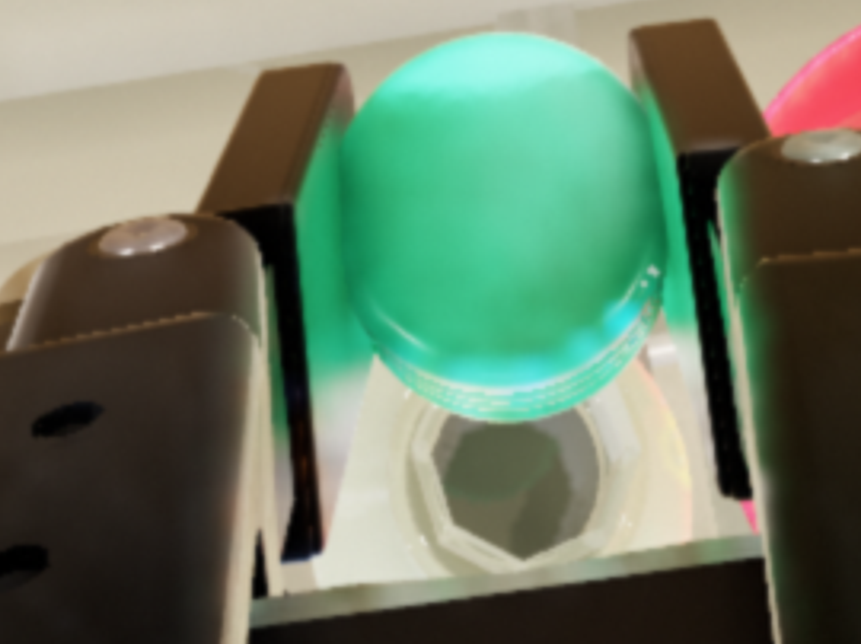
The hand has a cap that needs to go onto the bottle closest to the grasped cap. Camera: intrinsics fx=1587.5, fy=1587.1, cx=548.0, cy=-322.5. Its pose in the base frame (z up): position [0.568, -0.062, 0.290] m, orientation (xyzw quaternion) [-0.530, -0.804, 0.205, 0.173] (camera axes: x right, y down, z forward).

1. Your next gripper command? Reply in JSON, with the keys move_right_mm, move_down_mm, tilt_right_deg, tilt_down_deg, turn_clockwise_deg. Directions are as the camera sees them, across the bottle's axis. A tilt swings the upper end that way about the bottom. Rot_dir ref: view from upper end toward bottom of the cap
{"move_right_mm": 2.6, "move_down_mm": 12.5, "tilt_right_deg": 5, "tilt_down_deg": 3, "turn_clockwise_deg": 0}
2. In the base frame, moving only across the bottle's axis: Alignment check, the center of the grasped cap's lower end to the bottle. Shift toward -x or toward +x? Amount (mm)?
11 mm +x
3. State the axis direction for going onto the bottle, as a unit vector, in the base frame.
[0.00, 0.00, -1.00]
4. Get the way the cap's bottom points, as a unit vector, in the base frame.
[0.01, 0.10, -0.99]
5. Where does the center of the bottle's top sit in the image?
(526, 448)
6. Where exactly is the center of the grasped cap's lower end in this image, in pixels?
(509, 251)
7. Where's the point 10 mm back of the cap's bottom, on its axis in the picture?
(503, 218)
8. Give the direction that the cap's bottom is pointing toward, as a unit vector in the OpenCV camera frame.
[0.03, 0.56, 0.83]
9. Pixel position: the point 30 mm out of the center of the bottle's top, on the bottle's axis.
(546, 408)
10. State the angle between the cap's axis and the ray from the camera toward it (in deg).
14
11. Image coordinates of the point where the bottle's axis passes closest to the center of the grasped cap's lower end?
(540, 420)
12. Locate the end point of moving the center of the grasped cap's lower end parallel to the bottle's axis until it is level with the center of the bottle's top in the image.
(500, 299)
